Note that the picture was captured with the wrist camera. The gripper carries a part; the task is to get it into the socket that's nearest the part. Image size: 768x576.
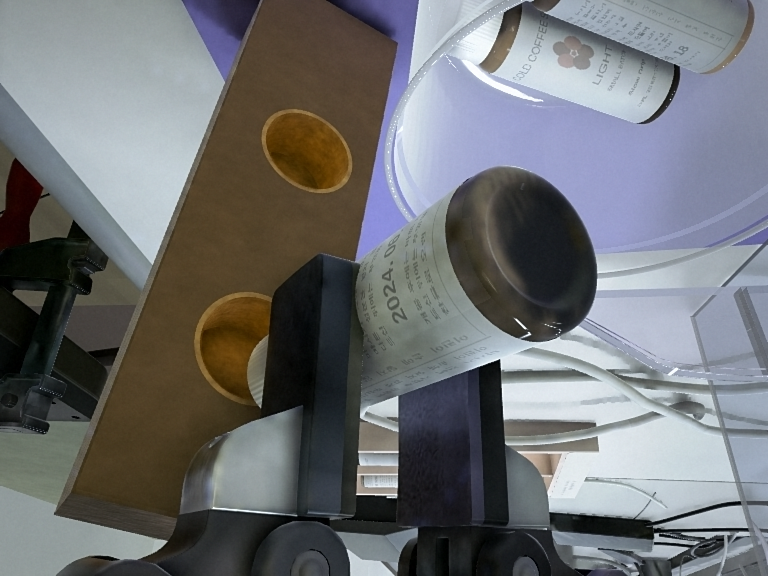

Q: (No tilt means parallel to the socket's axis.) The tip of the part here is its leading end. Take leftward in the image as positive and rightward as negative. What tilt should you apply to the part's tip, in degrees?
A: -2°

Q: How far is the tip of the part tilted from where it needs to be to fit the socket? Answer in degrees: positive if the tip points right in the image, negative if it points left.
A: -2°

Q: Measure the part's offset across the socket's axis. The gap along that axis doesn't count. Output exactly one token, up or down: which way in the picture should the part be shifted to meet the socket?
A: up

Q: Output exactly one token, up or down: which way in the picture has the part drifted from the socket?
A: down

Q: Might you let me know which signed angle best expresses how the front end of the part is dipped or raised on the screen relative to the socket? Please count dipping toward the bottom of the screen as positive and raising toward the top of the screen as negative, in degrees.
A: -4°

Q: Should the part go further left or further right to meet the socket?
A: left

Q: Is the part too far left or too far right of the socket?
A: right

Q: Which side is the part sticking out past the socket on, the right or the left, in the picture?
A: right
